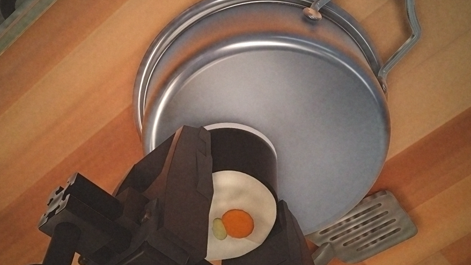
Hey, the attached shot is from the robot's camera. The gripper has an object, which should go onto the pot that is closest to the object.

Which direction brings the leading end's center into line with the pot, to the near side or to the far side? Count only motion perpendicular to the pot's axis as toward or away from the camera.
far side
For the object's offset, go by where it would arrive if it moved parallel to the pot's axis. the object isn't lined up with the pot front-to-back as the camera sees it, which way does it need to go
back, away from the camera
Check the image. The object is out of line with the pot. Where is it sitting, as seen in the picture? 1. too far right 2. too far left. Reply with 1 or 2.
2
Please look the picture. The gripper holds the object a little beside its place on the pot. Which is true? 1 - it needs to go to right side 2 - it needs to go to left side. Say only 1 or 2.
1
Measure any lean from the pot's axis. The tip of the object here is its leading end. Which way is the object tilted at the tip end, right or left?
Right
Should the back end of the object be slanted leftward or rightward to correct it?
It should be slanted rightward.
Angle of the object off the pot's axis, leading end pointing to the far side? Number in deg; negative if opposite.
-9
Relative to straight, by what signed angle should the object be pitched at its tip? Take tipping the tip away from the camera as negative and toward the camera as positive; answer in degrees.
-9°
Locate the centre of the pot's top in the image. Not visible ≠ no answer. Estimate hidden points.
(267, 153)
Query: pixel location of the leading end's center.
(222, 164)
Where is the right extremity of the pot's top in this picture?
(387, 140)
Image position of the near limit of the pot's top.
(258, 40)
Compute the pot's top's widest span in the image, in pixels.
241
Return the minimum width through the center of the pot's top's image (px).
201
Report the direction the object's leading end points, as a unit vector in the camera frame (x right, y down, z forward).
[0.04, -0.65, 0.76]
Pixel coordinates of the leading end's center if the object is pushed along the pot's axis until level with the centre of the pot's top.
(222, 150)
